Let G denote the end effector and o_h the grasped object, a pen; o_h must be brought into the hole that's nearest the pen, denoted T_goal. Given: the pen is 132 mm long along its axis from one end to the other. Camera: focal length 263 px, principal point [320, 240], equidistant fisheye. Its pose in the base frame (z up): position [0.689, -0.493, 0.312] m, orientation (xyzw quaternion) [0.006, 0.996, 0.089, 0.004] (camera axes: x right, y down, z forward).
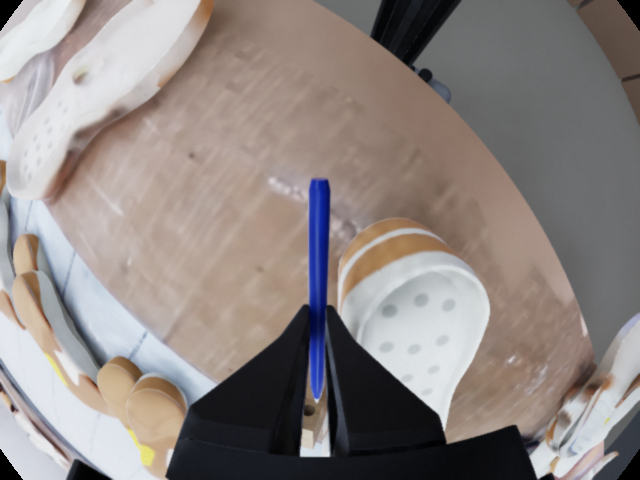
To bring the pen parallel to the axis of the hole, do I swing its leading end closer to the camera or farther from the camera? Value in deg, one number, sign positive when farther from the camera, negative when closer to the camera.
1
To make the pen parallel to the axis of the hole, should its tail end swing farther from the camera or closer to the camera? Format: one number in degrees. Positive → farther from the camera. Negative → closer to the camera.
-1
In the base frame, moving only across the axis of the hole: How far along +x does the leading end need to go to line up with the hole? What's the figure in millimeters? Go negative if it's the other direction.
5.9
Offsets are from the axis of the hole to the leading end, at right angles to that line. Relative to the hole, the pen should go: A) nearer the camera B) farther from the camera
B
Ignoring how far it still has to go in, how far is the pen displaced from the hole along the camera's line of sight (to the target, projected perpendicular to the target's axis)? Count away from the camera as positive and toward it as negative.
-6.9 mm
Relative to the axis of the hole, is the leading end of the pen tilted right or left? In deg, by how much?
0°
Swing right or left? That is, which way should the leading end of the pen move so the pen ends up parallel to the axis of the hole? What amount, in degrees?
0°
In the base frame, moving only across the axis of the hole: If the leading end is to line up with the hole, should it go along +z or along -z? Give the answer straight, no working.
-z
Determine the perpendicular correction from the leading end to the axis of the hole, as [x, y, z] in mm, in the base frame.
[5.9, -1.8, -6.5]
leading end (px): [316, 402]
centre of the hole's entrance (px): [308, 410]
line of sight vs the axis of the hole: 29°
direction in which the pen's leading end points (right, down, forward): [-0.01, 0.92, 0.39]
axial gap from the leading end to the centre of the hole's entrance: 23.1 mm
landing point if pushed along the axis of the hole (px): [316, 418]
